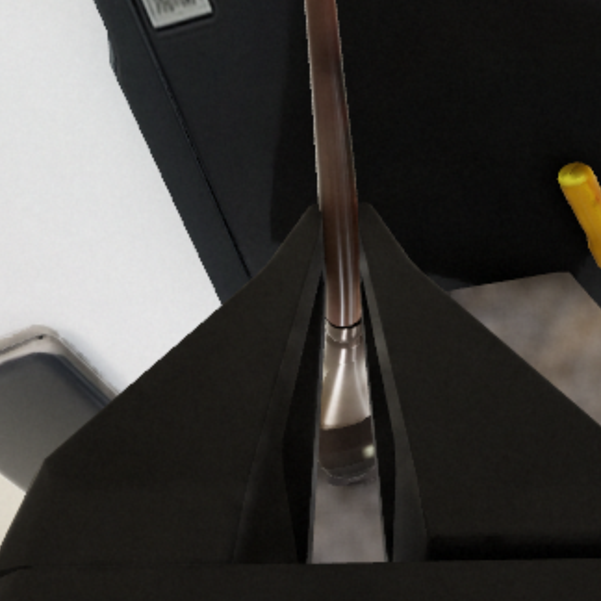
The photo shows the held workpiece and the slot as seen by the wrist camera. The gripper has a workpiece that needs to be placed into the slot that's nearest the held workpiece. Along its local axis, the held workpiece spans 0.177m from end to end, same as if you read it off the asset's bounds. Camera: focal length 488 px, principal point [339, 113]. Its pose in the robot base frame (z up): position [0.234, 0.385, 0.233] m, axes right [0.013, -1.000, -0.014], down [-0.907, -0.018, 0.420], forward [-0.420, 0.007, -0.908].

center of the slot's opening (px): [360, 471]
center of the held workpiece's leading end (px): [356, 476]
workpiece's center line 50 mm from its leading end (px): [348, 367]
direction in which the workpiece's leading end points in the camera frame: [0.05, 0.90, 0.43]
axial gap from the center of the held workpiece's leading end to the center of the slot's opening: 4.4 mm
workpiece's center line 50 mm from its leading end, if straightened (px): [354, 364]
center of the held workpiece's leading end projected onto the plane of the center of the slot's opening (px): [356, 484]
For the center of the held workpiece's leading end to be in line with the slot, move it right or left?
right
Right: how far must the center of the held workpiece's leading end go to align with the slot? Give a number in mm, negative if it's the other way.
1.5
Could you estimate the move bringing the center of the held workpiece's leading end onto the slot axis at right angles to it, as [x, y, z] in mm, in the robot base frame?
[0.1, -1.5, -3.7]
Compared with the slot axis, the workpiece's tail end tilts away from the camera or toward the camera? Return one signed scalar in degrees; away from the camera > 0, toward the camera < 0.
-1
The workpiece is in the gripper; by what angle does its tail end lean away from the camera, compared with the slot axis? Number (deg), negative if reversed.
-1
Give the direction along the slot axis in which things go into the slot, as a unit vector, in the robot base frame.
[-1.00, -0.04, 0.00]
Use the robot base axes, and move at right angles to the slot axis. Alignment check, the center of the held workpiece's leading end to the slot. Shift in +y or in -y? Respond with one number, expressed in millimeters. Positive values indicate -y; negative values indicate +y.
1.5
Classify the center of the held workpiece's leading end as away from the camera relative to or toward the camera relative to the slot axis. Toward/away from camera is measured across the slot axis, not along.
toward
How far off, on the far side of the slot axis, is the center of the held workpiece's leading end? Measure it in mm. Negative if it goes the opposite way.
-3.7
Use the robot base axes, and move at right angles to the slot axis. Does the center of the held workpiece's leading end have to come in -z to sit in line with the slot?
yes
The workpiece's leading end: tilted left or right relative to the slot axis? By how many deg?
right, 2°
